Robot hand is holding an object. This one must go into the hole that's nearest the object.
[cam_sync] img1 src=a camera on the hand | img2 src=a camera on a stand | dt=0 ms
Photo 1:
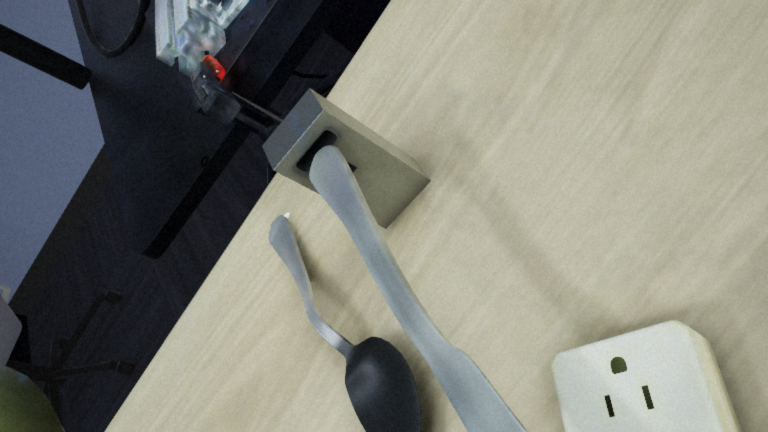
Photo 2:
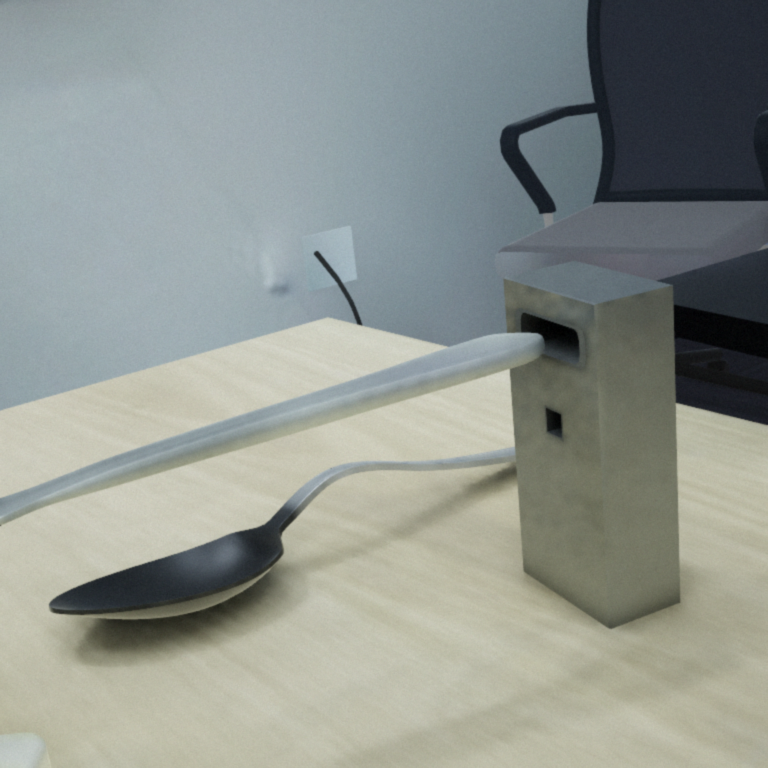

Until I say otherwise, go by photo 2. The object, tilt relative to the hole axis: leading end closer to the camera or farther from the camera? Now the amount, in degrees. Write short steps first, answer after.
Leading end at [538, 339]
50 mm back along its center line: [345, 398]
If it were straight, that would be at [345, 388]
The difference has a component of 2.2 px farther from the camera
At about 1.74 px/mm, that's 2.2 / 1.74 = 1.3 mm
Its back end leans asin(1.3 / 50) = 1° that way, so its leading end points closer to the camera
Final answer: closer, 1°
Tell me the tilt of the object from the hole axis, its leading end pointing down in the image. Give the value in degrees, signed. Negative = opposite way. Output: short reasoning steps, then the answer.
Leading end at [538, 339]
50 mm back along its center line: [345, 398]
If it were straight, that would be at [345, 388]
The difference has a component of 10.1 px down in the image
At about 4.63 px/mm, that's 10.1 / 4.63 = 2.2 mm
Its back end leans asin(2.2 / 50) = 3° that way, so its leading end points up in the image
Final answer: -3
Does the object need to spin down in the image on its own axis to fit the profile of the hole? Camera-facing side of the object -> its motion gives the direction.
yes
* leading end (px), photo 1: [318, 154]
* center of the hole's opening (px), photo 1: [316, 151]
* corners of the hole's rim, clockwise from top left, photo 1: [326, 128], [339, 136], [307, 173], [294, 166]
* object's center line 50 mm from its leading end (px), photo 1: [359, 223]
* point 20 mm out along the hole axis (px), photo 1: [330, 175]
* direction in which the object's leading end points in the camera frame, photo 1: [-0.41, -0.63, 0.66]
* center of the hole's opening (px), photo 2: [549, 338]
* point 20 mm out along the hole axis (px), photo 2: [476, 356]
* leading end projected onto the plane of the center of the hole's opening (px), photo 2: [549, 336]
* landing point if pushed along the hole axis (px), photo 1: [316, 150]
